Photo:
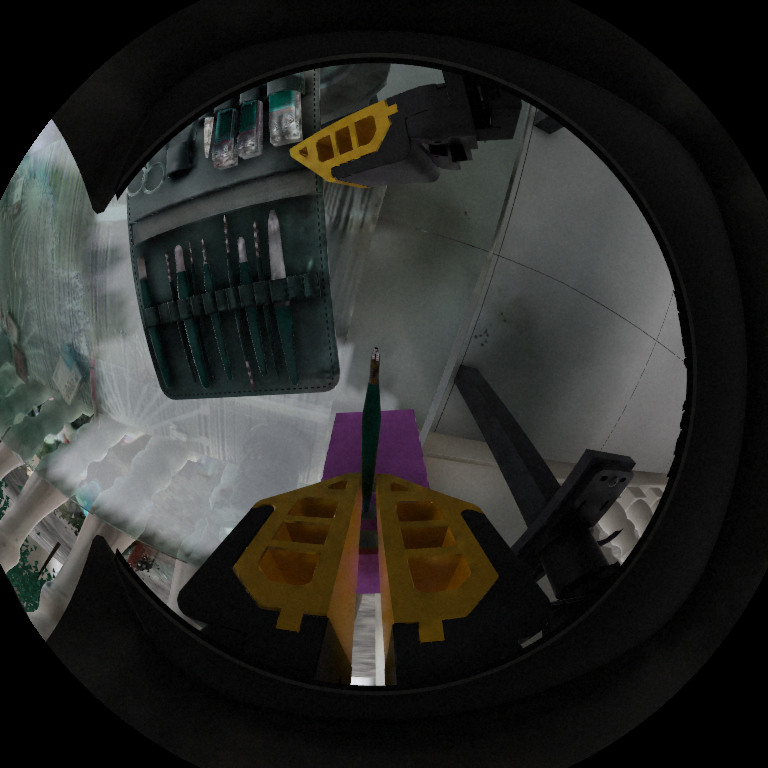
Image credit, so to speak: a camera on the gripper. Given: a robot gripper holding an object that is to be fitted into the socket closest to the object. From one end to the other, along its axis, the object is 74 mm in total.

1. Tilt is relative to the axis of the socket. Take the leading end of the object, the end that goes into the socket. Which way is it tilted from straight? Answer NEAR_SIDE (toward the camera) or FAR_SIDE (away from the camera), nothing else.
FAR_SIDE
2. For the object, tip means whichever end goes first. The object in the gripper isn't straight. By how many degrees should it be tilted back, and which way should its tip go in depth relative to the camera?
14.3°, tip toward the camera
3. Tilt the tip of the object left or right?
Right
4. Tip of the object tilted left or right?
Left
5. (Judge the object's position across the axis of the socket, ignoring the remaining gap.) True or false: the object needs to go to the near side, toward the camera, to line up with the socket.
False
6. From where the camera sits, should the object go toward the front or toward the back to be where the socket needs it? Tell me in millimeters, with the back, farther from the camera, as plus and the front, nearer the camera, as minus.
+1.8 mm
